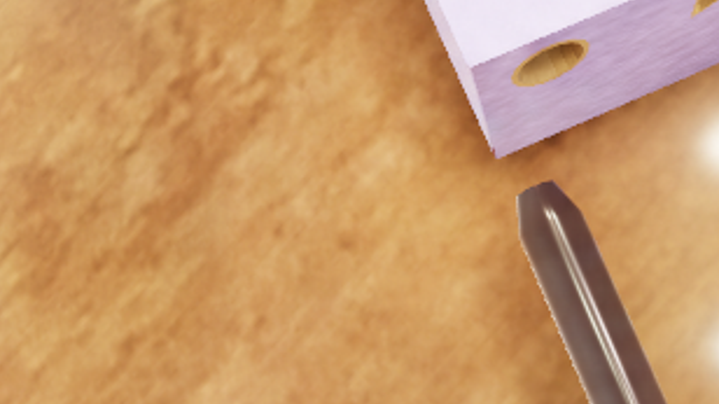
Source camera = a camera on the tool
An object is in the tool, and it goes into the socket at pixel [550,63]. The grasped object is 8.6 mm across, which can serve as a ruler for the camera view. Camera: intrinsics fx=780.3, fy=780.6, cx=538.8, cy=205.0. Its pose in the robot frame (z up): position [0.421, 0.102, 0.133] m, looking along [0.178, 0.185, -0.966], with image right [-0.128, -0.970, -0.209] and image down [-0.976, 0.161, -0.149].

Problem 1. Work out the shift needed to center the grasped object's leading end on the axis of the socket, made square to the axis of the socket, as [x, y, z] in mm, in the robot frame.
[2.5, -8.3, -1.0]
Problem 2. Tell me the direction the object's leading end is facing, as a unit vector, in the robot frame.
[0.96, 0.27, 0.07]
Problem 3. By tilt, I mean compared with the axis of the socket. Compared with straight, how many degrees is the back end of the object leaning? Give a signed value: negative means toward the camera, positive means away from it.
+4.0°
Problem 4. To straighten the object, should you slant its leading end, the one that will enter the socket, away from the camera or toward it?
away
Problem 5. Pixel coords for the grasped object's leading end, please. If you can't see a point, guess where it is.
(534, 189)
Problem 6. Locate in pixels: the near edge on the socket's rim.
(545, 49)
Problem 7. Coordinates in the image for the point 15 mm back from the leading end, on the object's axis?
(582, 297)
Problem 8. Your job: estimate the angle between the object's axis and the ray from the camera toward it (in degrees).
79.8
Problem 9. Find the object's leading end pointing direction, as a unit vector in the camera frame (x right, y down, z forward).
[-0.40, -0.90, 0.16]
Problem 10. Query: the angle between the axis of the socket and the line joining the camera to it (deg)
68.1
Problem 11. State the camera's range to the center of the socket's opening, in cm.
10.4 cm
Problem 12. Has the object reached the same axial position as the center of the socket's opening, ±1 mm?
no
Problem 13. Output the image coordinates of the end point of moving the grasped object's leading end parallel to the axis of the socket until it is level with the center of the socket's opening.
(490, 91)
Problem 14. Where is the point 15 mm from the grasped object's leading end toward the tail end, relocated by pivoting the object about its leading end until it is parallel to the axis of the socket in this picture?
(583, 296)
